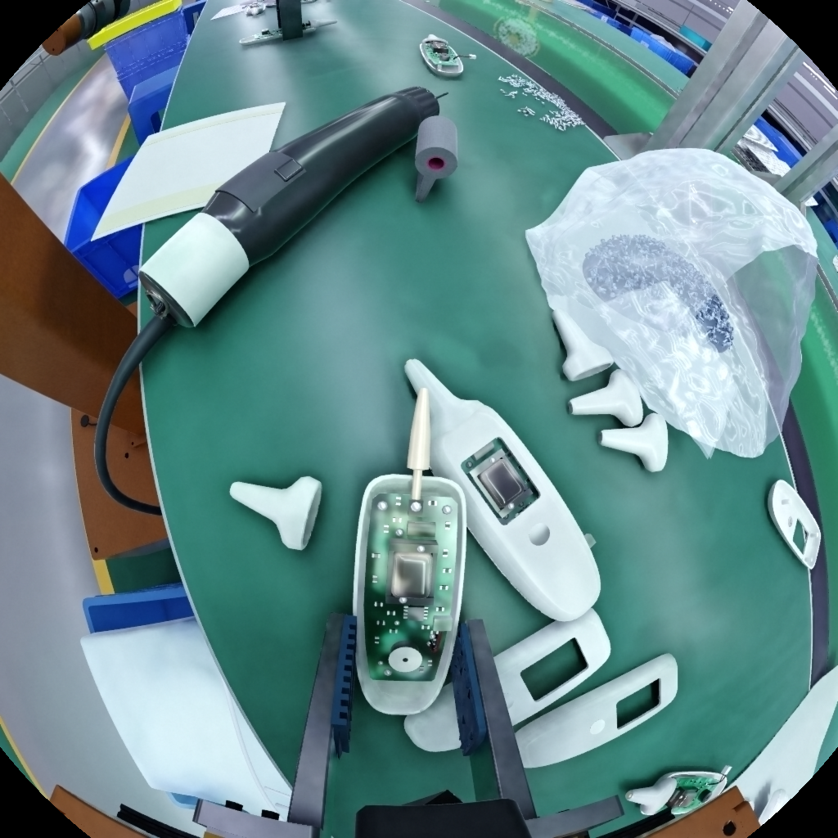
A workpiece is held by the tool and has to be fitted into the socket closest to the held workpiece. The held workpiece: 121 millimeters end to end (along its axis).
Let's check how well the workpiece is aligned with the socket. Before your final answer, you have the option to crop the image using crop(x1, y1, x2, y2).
crop(230, 50, 670, 490)
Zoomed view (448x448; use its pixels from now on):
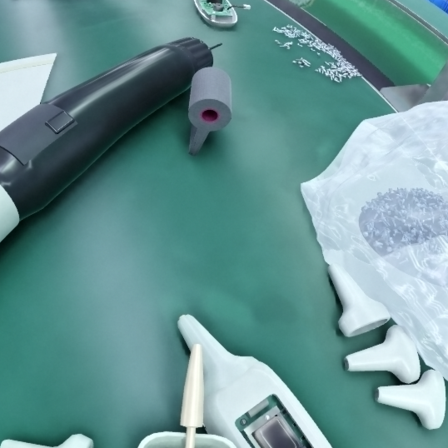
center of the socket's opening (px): [209, 115]
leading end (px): [197, 344]
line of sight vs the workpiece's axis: 81.1°
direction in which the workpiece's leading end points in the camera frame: [0.07, -0.99, 0.07]

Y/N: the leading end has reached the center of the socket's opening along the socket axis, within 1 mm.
no
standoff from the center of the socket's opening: 0.1184 m
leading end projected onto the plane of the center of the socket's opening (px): [209, 109]
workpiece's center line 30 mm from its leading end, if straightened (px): [191, 444]
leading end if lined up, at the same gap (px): [198, 348]

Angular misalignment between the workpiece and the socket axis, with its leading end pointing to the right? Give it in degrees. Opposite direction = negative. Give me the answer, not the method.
1.0

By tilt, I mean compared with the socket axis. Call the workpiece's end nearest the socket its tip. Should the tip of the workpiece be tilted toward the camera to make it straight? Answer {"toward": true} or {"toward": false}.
{"toward": false}

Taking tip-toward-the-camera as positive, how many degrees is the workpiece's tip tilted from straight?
10.6 degrees

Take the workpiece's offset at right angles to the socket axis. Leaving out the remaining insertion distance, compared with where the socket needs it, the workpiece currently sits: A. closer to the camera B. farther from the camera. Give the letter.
A
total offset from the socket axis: 0.0036 m
